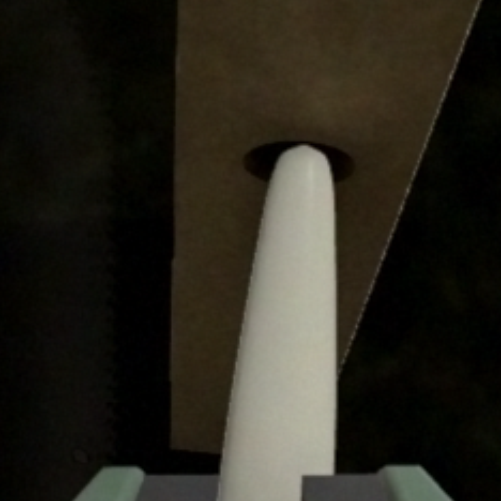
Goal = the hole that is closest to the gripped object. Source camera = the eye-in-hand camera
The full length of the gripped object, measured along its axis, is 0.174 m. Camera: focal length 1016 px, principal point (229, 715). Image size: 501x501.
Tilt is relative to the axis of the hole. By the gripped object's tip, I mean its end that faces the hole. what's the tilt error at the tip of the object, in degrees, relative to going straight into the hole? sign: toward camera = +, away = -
-4.0°
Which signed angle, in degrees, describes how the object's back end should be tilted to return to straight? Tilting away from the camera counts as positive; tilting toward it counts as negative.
+4.0°
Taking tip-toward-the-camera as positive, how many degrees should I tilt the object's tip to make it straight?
4.0 degrees
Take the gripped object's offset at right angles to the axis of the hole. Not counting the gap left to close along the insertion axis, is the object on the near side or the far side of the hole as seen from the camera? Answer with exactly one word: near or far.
near
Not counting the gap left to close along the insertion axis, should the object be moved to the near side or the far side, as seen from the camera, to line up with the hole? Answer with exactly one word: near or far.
far
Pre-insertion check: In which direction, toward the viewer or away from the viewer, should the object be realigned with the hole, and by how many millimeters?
Away from the viewer, 6 mm
